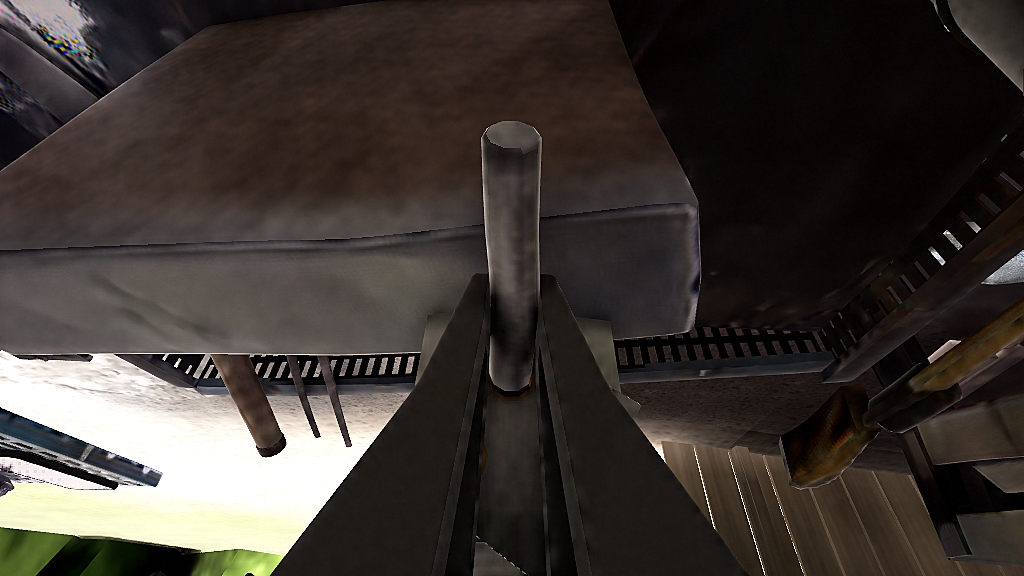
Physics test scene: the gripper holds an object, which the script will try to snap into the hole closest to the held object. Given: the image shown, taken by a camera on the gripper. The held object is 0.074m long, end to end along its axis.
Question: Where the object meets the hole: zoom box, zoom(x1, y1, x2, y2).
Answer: zoom(440, 260, 610, 430)
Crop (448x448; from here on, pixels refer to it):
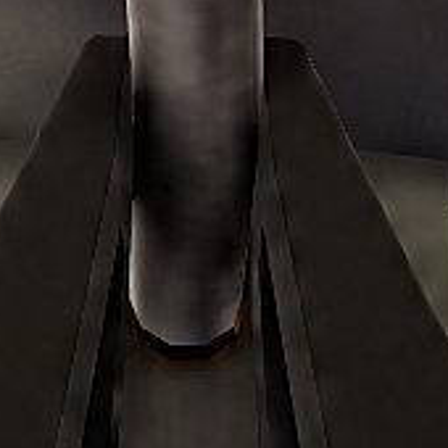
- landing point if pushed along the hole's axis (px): (184, 312)
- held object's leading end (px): (185, 300)

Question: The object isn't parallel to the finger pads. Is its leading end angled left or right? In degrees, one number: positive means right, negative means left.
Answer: -1
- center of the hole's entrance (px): (186, 307)
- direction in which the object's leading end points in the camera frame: [-0.02, 0.61, 0.80]

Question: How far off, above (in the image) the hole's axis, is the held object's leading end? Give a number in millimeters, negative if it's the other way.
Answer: -0.5

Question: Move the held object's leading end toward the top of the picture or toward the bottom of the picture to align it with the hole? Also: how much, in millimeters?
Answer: 0.5 mm up

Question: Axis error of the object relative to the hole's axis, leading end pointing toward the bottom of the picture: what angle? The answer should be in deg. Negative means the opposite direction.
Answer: 10

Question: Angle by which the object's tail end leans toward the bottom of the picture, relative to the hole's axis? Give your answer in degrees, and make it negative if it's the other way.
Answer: -10

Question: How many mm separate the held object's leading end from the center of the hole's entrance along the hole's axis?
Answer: Unclear when looking along the axis: roughly 0 to 9 mm. A look from the side would help.
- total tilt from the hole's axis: 10 degrees
